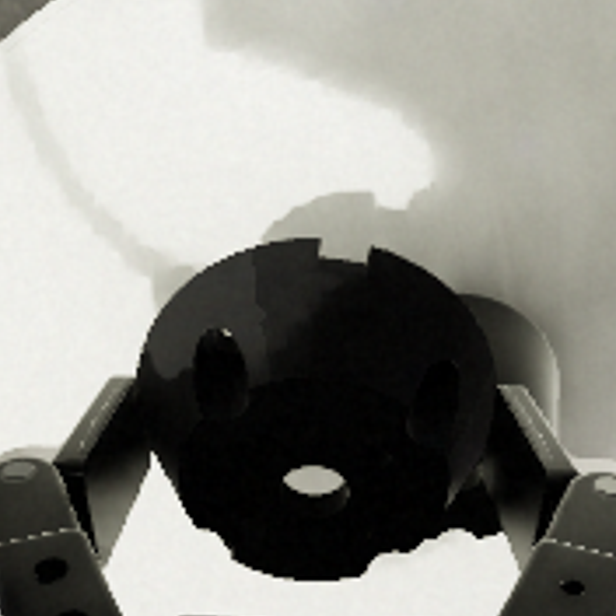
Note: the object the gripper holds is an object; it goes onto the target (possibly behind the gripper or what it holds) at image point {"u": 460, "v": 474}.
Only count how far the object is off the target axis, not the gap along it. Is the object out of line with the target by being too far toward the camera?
Yes
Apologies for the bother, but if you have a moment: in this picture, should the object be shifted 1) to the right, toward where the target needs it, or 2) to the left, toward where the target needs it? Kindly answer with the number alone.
1
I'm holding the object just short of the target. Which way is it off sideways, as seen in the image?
Left.
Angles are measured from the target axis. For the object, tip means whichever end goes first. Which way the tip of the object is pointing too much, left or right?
It points too much to the left.
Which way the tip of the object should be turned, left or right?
It should be turned to the right.
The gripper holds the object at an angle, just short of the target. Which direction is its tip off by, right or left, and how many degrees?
Left, 5 degrees
